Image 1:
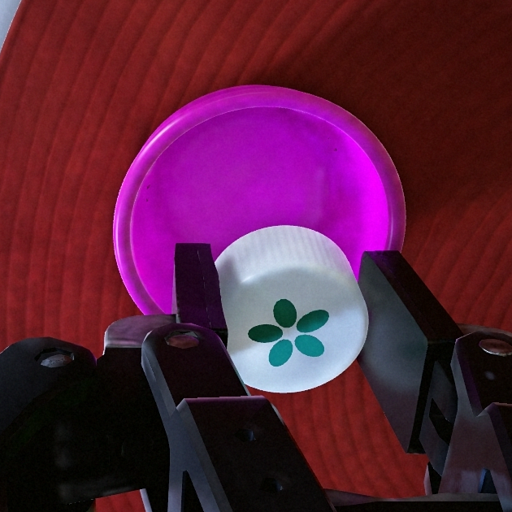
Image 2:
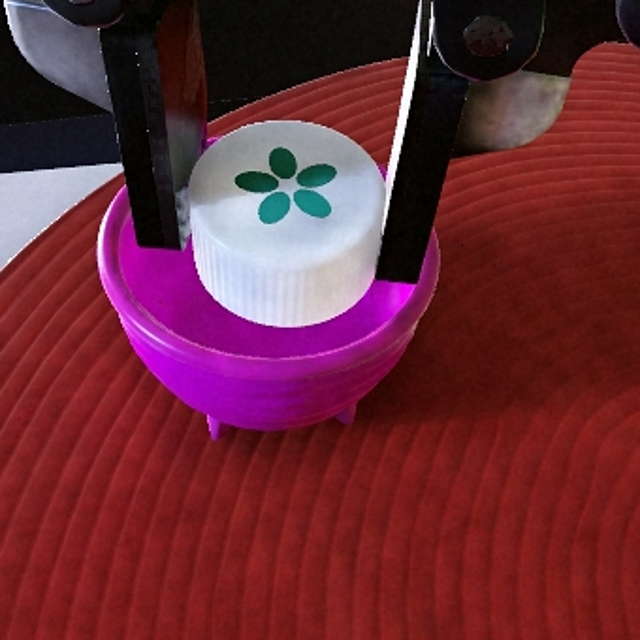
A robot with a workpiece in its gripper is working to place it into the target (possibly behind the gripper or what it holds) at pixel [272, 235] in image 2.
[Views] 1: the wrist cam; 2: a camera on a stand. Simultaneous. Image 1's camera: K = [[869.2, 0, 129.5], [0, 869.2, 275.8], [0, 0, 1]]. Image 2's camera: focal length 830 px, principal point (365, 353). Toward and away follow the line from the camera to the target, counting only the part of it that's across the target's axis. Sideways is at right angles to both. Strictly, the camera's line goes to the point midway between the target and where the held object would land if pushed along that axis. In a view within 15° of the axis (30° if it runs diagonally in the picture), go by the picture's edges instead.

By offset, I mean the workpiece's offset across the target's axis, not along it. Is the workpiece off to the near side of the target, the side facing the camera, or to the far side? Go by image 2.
near
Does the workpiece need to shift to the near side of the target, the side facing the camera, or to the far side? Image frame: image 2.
far
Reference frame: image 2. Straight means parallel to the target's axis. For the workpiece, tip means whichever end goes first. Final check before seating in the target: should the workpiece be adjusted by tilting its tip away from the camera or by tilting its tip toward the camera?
It should be adjusted by tilting its tip 6° toward the camera.
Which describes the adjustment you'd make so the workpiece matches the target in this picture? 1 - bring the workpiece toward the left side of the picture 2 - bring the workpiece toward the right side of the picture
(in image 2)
1
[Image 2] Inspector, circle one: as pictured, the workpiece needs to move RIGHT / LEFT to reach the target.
Left
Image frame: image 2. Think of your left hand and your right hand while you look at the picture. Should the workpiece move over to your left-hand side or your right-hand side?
It should move over to the left-hand side.
